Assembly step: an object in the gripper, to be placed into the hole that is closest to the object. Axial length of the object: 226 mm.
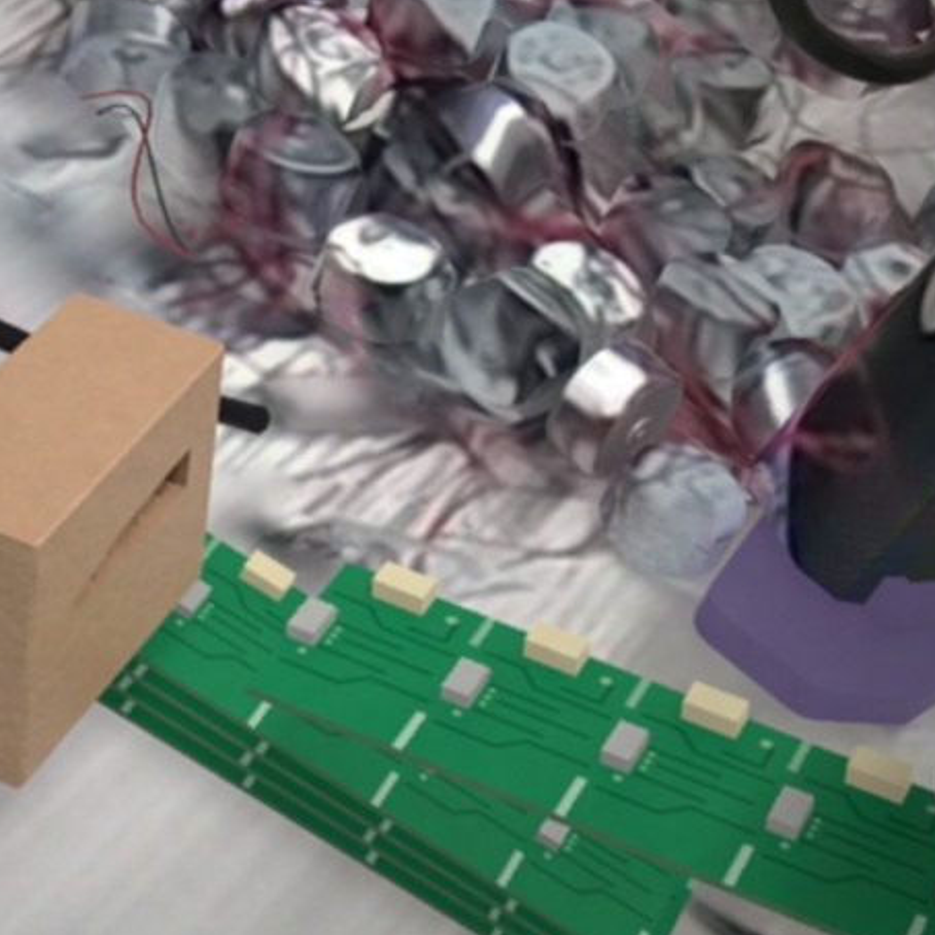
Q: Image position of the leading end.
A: (296, 619)

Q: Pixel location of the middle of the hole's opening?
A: (132, 530)

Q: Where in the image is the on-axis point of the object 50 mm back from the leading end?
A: (644, 756)

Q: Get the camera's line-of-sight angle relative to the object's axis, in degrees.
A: 73°

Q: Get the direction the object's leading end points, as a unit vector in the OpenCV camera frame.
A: [-0.89, -0.32, 0.33]

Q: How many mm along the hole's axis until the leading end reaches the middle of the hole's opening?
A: 27.0 mm

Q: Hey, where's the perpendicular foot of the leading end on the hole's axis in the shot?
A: (310, 598)

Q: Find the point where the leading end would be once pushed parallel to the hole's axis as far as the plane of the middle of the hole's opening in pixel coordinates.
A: (118, 551)

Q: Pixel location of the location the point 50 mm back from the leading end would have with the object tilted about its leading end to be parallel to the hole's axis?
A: (647, 753)

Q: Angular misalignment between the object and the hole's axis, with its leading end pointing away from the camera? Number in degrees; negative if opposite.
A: +2

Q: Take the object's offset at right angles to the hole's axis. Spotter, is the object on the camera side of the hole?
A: Yes

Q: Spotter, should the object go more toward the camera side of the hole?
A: No

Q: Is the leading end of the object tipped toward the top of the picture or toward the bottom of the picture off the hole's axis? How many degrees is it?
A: up, 1°
